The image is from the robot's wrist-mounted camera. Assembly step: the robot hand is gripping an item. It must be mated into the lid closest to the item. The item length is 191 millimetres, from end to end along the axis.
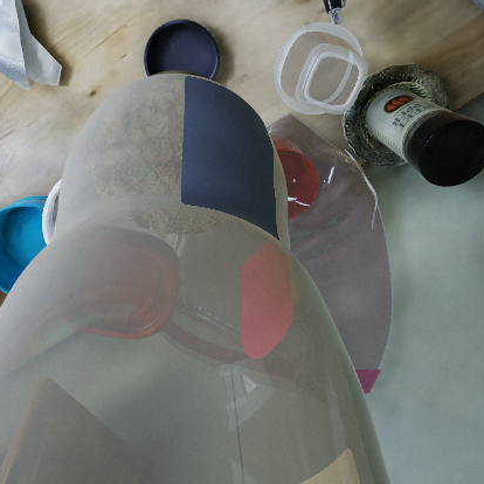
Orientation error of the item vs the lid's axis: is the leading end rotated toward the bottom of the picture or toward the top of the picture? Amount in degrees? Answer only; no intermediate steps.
up, 9°
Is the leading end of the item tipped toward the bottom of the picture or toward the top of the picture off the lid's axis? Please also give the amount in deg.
up, 9°
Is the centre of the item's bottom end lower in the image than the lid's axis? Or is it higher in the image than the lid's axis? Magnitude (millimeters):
lower, 5 mm
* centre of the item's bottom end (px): (177, 127)
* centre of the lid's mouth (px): (181, 60)
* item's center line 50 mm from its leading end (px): (175, 182)
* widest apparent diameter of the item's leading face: 116 px
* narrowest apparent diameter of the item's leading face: 106 px
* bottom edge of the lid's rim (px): (182, 96)
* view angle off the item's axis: 25°
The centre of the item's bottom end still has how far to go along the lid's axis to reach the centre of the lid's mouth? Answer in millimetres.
Unclear from nearly end-on: roughly 165 to 205 mm. A side view would help.
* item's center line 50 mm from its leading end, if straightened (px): (175, 164)
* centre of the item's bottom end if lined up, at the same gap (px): (177, 117)
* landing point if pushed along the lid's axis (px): (182, 66)
